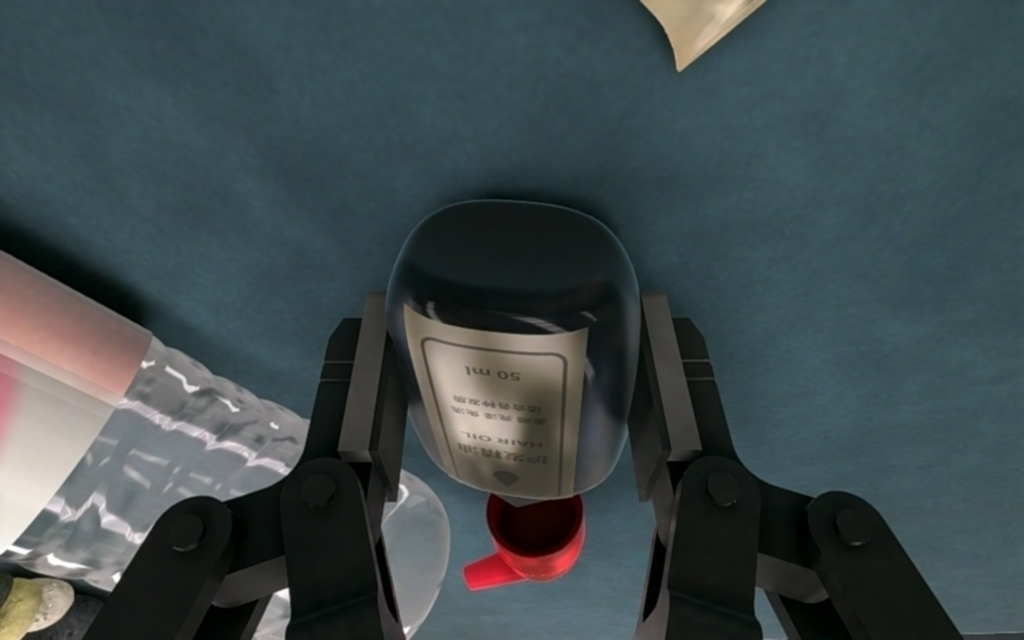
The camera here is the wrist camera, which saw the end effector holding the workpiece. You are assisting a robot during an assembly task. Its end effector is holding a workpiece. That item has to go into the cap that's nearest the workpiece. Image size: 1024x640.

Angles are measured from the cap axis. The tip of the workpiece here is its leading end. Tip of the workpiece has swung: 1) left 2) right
1
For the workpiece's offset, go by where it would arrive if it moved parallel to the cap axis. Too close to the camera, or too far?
Too far.
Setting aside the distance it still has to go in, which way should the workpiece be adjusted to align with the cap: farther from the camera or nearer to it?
Nearer
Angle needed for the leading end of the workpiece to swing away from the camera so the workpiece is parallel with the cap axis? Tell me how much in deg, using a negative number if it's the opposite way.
-5
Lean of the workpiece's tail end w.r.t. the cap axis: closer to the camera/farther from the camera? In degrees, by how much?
5 deg closer
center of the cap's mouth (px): (534, 508)
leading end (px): (523, 463)
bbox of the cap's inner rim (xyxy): [491, 469, 576, 551]
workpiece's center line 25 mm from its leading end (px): (521, 422)
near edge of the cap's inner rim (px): (543, 550)
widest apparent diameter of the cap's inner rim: 87 px
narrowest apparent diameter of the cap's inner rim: 81 px
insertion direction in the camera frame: [0.12, 0.66, 0.74]
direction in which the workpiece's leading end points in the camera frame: [0.05, 0.60, 0.80]
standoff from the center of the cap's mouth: 27.5 mm
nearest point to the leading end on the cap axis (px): (525, 468)
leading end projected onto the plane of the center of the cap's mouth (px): (533, 503)
